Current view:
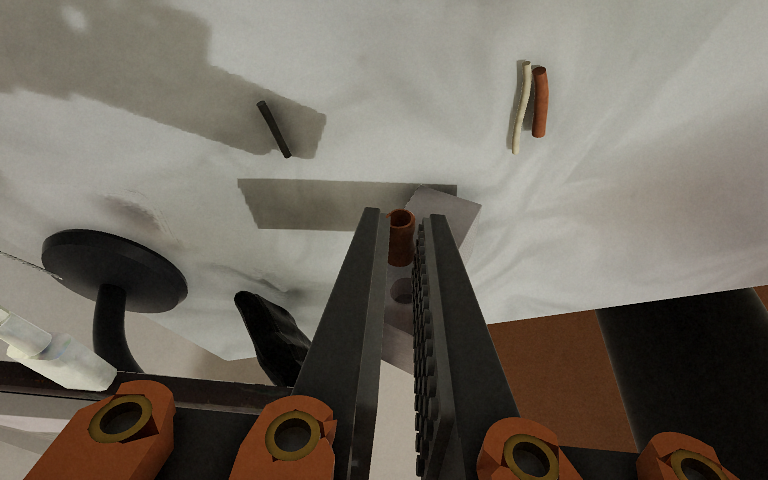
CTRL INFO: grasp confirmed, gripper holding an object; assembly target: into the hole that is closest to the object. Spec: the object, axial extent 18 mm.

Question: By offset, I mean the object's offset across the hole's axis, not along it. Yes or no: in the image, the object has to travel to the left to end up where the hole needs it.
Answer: No

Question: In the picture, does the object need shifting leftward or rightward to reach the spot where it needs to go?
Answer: It needs shifting rightward.

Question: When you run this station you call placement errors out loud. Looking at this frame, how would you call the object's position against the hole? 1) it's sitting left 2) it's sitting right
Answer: 1

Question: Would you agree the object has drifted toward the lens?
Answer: No

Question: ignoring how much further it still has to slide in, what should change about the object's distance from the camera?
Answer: make it closer
